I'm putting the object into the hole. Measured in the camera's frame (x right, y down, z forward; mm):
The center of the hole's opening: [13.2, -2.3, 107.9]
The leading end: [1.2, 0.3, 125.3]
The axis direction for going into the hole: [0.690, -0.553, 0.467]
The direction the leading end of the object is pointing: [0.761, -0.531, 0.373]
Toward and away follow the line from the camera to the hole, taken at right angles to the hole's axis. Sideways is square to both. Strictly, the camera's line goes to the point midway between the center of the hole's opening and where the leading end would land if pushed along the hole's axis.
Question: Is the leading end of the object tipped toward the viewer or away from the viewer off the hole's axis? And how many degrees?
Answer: 5.8° toward
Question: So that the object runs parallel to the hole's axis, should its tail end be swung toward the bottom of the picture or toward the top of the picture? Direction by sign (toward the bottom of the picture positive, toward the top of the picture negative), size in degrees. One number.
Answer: 3.8
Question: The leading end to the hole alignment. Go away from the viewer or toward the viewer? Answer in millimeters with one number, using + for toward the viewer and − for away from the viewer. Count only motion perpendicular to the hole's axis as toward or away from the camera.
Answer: 20
